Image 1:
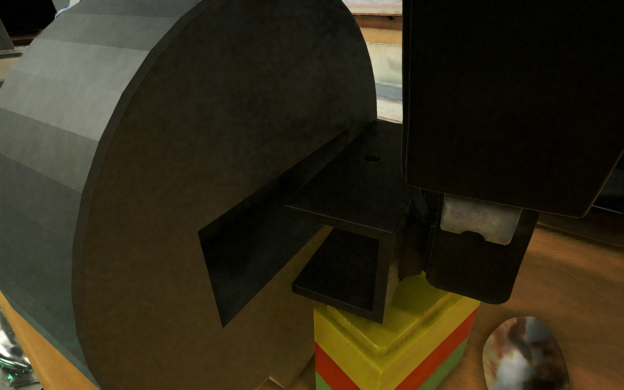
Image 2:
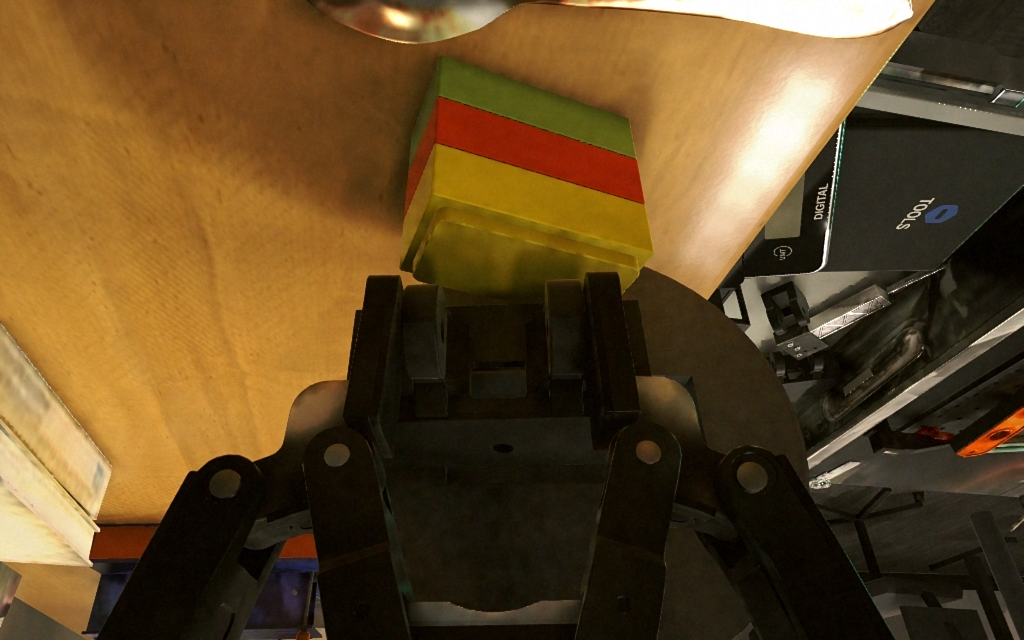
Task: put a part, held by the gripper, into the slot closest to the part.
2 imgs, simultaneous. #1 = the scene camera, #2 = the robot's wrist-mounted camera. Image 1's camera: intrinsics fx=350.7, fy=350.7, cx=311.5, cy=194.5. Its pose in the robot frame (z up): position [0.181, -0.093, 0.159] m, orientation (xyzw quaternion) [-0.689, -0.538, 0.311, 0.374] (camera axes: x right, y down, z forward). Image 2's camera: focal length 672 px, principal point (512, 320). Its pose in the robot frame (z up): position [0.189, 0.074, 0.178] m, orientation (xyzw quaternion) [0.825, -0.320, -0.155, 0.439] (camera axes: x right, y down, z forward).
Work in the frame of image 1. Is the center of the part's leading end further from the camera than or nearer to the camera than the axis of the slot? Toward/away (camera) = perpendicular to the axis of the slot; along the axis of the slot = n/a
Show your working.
Image 1: leading end at (336, 192), slot at (295, 212)
Image 2: leading end at (502, 412), slot at (576, 426)
Let g be the gap along the axis, d the offset away from image 1's camera, and s the offset downward in image 1
s ≈ -11.6 mm
In image 1 it looks 12.5 mm out along the axis: 0.87 g + 0.49 d + 0.03 s = 12.5
In image 2 it looks -21.7 mm across the axis (right is positive): -0.96 d + 0.27 s = -21.7
Solving: g = 3.9 mm, d = 19.3 mm
Answer: further

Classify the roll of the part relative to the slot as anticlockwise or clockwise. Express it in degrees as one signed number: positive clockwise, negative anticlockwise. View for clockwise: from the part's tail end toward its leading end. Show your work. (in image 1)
Across its leading end, its midline runs from (336, 228) to (337, 151)
Matched to the slot, that would run from (336, 228) to (337, 151)
So it's rolled about 0°
Answer: 0

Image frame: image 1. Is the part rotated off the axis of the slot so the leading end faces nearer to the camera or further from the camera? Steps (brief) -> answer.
If it were straight, the part would be seen about 66° from end-on
It's seen about 71° from end-on
Its tail end leans 71 - 66 = 5° further from the camera, so its leading end points nearer to the camera
Answer: nearer

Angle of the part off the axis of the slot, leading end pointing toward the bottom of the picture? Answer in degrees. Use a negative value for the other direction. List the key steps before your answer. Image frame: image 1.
Leading end at (336, 192)
30 mm back along its center line: (415, 210)
If it were straight, that would be at (412, 214)
The difference has a component of 5.4 px toward the top of the picture
At about 2.87 px/mm, that's 5.4 / 2.87 = 1.9 mm
Its tail end leans asin(1.9 / 30) = 4° that way, so its leading end points toward the bottom of the picture
Answer: +4
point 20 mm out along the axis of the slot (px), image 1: (347, 230)
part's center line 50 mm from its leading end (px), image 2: (493, 315)
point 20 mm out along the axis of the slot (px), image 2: (587, 394)
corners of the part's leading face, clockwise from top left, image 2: (377, 366), (626, 357), (641, 463), (367, 473)
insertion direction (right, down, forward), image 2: [-0.07, 0.57, 0.82]
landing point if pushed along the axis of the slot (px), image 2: (501, 418)
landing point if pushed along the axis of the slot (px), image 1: (328, 189)
